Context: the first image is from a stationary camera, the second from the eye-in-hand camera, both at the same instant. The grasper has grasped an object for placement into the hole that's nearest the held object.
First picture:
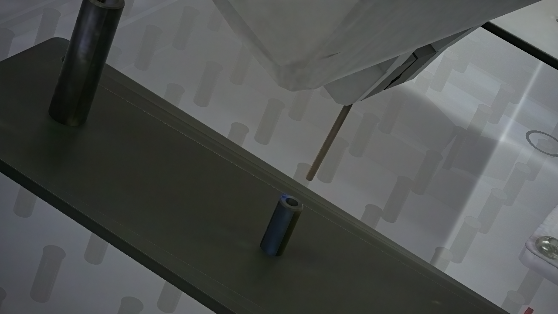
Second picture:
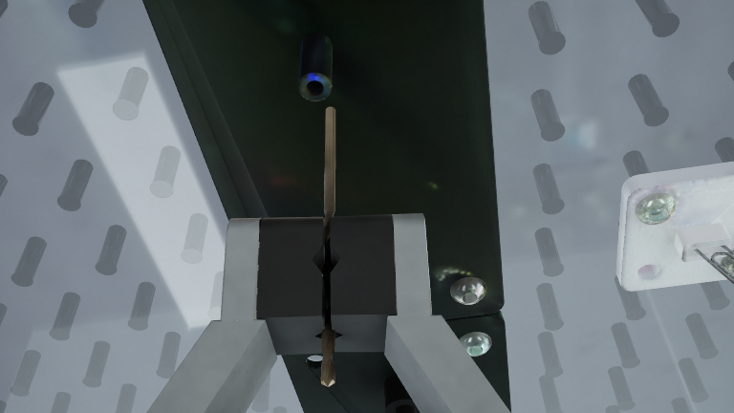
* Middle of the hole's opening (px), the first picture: (291, 202)
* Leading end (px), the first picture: (308, 178)
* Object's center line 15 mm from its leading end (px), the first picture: (331, 136)
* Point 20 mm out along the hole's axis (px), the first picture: (317, 143)
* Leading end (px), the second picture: (330, 109)
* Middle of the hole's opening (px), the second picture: (314, 88)
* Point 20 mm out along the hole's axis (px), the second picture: (312, 148)
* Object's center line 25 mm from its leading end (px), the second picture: (329, 201)
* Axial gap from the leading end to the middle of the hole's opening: 7 mm
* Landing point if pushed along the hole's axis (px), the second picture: (330, 89)
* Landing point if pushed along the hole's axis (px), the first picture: (299, 199)
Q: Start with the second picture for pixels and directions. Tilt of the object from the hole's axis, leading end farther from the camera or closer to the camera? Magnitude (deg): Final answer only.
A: 4.3 degrees closer
